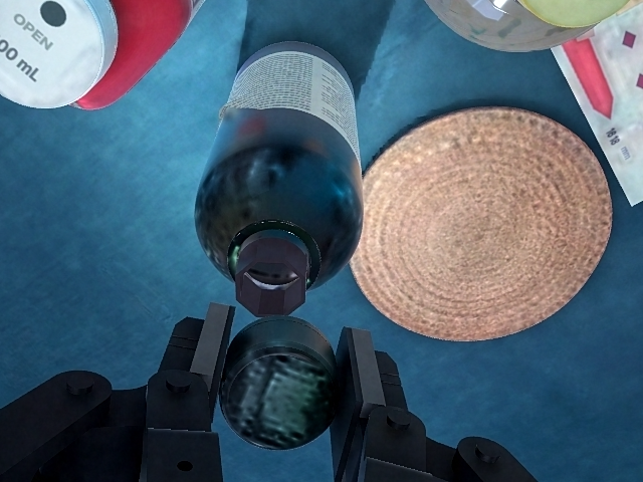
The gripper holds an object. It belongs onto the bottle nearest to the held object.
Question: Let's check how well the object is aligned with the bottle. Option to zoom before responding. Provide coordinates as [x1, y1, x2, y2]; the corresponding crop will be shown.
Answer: [180, 180, 460, 460]
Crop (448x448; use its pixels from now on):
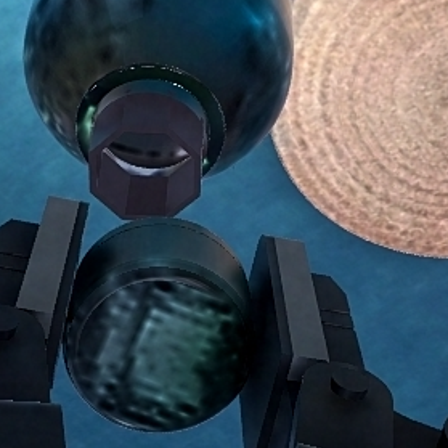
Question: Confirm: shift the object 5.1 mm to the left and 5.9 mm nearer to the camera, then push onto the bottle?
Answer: No. That move goes the wrong way. Swing the object's rear end 13.1° further from the camera, pivoting on its leading end. Shift the object 5.1 mm to the left and 5.9 mm further from the camera. Then guide it straight on.
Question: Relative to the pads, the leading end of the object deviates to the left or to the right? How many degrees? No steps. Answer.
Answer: Right, 0.6°
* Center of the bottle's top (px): x=145, y=175
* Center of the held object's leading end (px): x=160, y=298
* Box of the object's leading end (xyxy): [71, 215, 249, 377]
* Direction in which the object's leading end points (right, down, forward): [-0.04, -0.28, 0.96]
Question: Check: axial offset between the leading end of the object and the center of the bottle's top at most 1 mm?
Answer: No
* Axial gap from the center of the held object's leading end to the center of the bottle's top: 45.2 mm
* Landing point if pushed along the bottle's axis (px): x=173, y=152
